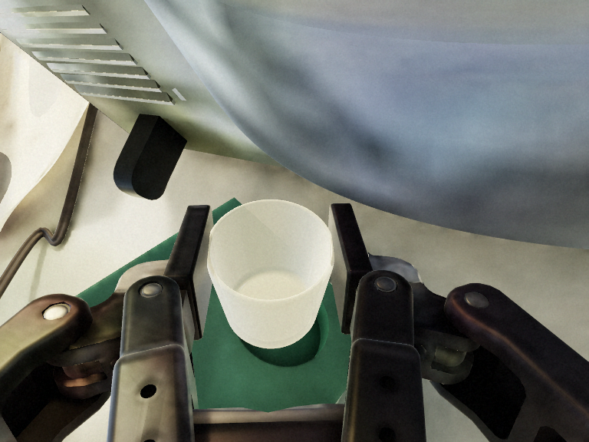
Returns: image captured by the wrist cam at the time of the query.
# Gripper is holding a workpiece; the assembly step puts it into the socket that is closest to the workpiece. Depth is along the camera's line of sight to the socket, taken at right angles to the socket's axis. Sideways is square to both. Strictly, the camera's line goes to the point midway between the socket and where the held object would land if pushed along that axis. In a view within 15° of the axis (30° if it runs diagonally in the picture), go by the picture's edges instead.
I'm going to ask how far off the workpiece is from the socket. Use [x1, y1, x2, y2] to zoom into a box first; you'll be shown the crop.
[120, 192, 370, 442]
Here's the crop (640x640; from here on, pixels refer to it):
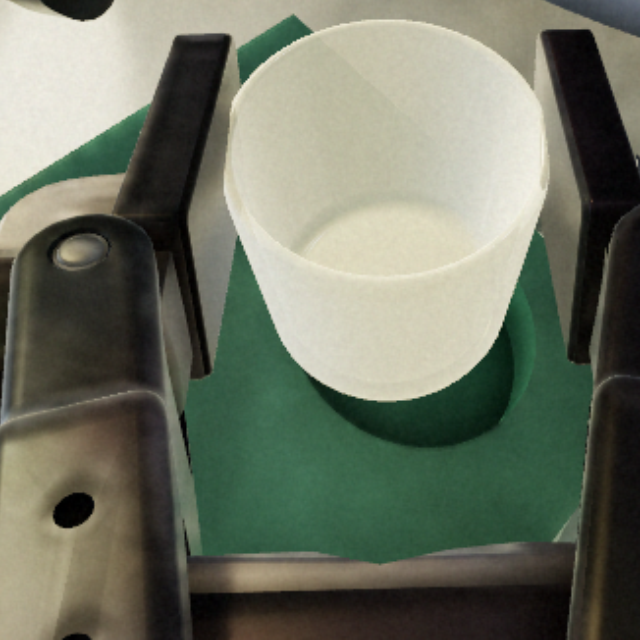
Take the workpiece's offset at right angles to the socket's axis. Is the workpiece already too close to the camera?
Yes
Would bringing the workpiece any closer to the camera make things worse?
Yes
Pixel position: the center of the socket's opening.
(416, 321)
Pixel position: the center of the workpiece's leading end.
(389, 296)
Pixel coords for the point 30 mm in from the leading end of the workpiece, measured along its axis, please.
(387, 179)
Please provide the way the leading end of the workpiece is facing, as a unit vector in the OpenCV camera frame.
[-0.03, 0.64, 0.77]
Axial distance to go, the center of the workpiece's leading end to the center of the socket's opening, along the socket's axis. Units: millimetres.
7.2 mm
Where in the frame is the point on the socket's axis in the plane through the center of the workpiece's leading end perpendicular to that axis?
(429, 299)
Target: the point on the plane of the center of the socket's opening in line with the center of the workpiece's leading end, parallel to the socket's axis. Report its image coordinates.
(378, 318)
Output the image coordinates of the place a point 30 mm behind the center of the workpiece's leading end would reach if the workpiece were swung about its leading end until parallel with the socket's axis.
(448, 186)
